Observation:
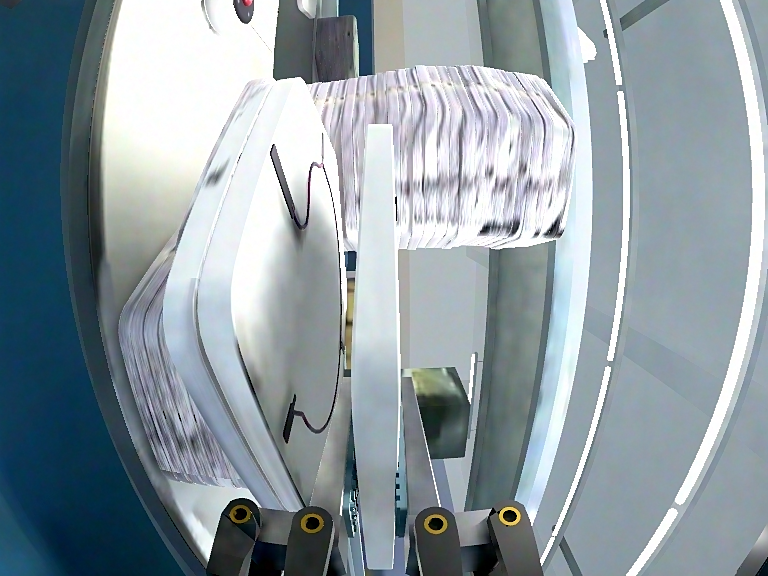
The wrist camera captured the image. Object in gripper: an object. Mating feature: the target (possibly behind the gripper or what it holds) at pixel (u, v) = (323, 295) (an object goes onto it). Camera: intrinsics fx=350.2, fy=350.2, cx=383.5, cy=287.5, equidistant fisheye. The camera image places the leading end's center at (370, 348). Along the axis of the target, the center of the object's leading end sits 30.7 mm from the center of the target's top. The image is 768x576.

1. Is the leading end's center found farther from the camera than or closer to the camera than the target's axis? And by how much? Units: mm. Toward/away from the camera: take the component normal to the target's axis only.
Hard to tell from this view: somewhere between 5 mm closer and 9 mm farther. I'd look again from closer, or from another side.
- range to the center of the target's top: 23.0 cm
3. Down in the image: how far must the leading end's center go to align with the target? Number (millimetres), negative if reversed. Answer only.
-34
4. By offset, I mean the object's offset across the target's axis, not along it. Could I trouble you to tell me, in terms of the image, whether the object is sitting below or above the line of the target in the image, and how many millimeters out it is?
Below, 34 mm
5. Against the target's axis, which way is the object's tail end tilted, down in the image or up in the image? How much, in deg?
0.9° down
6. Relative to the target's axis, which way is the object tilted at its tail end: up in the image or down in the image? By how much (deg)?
0.9° down
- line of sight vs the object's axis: 87.8°
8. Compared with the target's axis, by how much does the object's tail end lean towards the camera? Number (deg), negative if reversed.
-0.7
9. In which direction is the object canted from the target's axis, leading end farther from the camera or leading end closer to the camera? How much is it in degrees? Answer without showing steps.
0.7° closer
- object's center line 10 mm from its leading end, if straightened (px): (386, 348)
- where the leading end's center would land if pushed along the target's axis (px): (323, 348)
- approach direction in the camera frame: [-1.00, 0.02, 0.01]
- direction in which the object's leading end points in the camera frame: [-1.00, 0.00, 0.00]
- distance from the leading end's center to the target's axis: 34 mm
